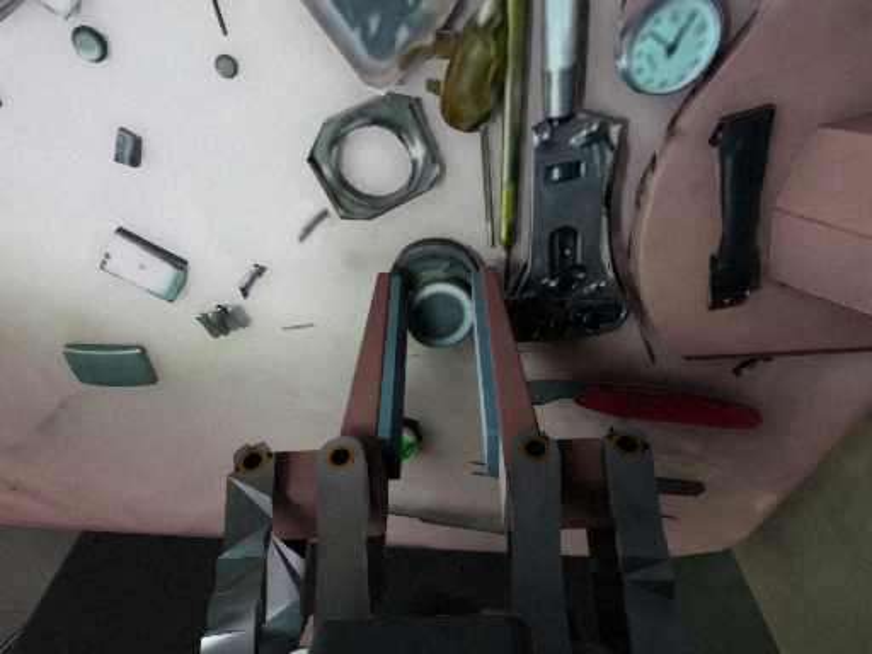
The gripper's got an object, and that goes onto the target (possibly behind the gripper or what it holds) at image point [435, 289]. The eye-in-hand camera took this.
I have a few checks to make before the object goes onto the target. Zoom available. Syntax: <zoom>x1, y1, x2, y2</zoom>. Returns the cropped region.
<zoom>350, 190, 540, 380</zoom>
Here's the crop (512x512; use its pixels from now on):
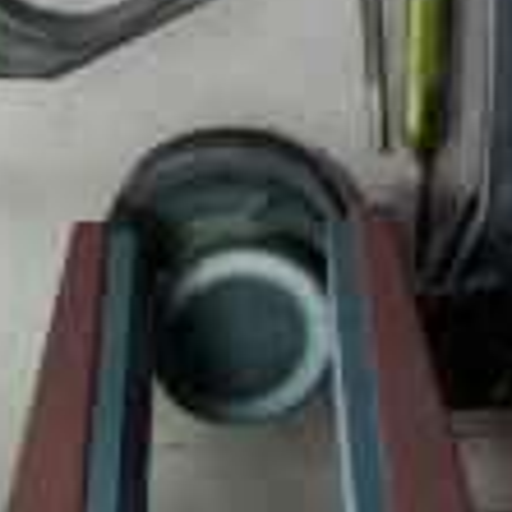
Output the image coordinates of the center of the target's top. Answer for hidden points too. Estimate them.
x=228, y=267
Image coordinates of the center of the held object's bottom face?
x=241, y=331
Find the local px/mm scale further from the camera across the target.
6.6
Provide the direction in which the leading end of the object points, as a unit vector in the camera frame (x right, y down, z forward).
[0.02, -0.29, 0.96]
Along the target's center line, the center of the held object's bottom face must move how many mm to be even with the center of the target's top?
6.7 mm
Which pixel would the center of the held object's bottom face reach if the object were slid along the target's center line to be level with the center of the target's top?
x=242, y=299
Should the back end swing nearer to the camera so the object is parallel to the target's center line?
no
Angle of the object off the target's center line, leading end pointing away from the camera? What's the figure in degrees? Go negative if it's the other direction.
22
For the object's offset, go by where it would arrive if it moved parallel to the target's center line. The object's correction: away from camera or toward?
Toward the camera.
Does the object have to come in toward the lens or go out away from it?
in
